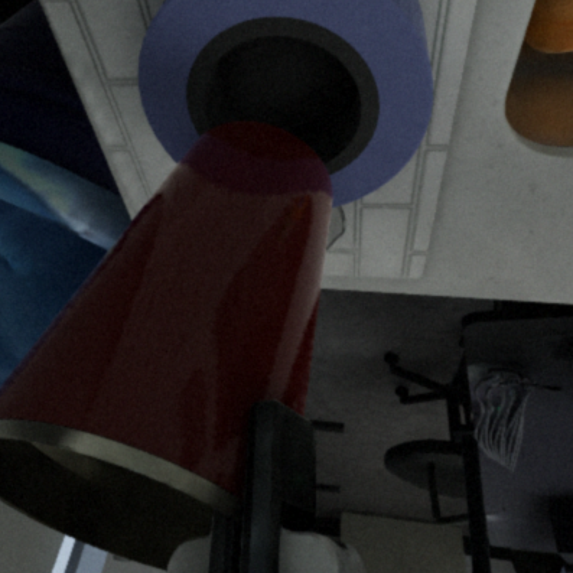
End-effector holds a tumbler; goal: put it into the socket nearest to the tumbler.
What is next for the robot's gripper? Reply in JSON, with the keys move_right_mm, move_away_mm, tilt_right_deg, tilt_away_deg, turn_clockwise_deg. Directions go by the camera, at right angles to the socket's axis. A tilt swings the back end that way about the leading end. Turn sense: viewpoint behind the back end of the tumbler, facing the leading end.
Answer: {"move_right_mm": 3.1, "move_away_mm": -20.5, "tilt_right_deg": 7, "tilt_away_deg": 4, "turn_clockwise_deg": 0}
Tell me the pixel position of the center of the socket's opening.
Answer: [280, 111]
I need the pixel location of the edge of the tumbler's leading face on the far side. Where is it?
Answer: [246, 237]
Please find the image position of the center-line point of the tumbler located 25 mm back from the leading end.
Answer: [243, 222]
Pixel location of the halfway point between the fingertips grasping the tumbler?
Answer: [271, 417]
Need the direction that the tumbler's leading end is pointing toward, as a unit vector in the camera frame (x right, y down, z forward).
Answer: [0.24, -0.66, 0.71]
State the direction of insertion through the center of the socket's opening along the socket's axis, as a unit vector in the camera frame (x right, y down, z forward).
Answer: [0.14, -0.74, 0.66]
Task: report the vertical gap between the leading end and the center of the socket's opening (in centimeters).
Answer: 3.12
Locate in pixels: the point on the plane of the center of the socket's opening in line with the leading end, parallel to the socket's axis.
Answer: [267, 143]
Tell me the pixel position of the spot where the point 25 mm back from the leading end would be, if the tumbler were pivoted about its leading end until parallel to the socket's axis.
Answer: [249, 226]
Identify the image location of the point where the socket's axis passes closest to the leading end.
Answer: [272, 154]
